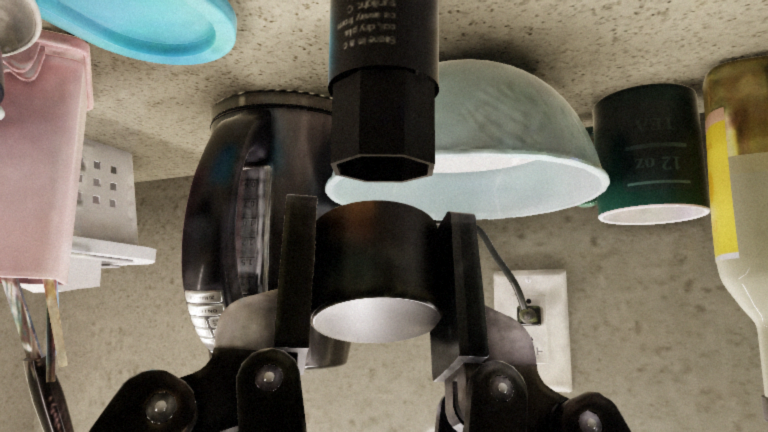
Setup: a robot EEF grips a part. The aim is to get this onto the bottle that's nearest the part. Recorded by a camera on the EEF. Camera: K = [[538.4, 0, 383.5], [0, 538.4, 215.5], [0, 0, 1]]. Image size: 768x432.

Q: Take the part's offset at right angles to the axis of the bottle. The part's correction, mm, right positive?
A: 2.0 mm

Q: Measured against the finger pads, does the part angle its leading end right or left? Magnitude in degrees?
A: Left, 1°

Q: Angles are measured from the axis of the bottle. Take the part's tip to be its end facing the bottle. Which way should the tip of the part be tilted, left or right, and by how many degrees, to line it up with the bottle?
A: Right, 2 degrees

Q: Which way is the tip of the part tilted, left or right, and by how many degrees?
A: Left, 2 degrees

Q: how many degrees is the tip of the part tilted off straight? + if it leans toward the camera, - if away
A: -20°

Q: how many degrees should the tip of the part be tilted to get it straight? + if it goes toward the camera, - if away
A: +20°

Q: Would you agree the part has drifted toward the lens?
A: No

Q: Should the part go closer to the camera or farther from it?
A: Closer
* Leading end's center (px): (374, 233)
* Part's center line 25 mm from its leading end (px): (375, 323)
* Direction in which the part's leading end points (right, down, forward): [-0.02, -0.85, 0.52]
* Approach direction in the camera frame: [0.01, -0.98, 0.19]

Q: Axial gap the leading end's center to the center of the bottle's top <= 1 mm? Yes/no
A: No
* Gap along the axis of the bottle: 16.0 mm
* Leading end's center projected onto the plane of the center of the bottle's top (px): (375, 175)
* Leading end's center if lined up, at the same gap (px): (382, 230)
